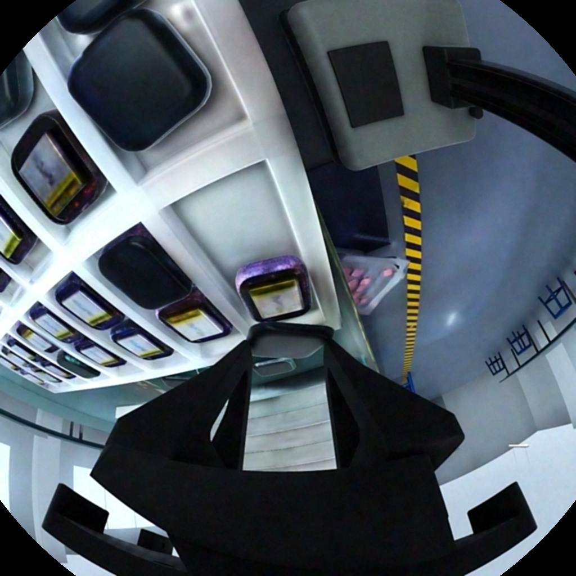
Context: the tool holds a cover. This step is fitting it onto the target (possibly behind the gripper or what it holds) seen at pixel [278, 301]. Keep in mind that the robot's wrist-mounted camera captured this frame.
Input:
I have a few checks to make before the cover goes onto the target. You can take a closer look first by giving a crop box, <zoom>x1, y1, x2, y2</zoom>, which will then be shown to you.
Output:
<zoom>200, 240, 380, 420</zoom>
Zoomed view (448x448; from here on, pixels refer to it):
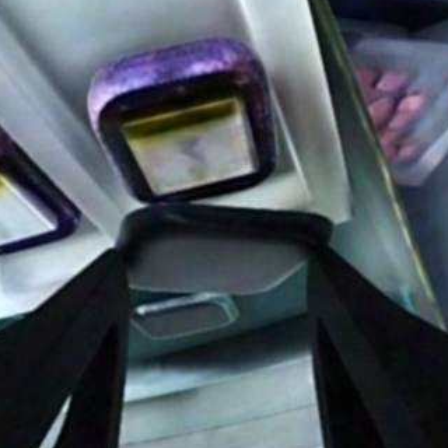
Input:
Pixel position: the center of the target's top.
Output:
[194, 152]
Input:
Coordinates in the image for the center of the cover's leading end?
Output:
[213, 250]
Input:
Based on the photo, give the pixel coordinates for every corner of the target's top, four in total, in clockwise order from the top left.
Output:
[117, 127], [242, 96], [261, 174], [154, 199]
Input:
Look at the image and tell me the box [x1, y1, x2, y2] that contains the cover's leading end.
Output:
[104, 197, 354, 283]
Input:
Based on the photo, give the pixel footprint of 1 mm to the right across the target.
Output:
4.5
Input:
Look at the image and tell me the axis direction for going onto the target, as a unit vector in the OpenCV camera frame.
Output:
[-0.15, -0.75, 0.64]
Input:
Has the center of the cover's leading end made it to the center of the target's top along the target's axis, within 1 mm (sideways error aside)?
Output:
No
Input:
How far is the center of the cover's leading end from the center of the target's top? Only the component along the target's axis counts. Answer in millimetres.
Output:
26.8 mm
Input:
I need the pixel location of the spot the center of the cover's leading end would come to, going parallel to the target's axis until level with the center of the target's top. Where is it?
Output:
[195, 143]
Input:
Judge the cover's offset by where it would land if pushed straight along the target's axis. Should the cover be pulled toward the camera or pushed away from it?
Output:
pushed
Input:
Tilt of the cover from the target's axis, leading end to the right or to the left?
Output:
Right
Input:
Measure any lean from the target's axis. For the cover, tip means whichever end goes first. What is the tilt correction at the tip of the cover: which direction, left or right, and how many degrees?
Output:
Left, 8°
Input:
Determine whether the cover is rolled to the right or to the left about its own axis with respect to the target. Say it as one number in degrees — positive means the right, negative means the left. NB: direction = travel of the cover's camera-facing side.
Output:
24
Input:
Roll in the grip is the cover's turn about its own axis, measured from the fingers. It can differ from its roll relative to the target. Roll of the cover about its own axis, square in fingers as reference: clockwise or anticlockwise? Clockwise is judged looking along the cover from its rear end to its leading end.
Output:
Clockwise
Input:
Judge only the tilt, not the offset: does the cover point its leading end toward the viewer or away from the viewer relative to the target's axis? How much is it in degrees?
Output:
Toward, 10°
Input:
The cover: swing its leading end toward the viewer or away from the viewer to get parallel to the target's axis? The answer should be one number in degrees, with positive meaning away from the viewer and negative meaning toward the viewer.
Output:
10
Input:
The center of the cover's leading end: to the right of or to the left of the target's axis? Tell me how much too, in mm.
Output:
Right, 0.5 mm
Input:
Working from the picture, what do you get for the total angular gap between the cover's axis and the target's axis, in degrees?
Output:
13°
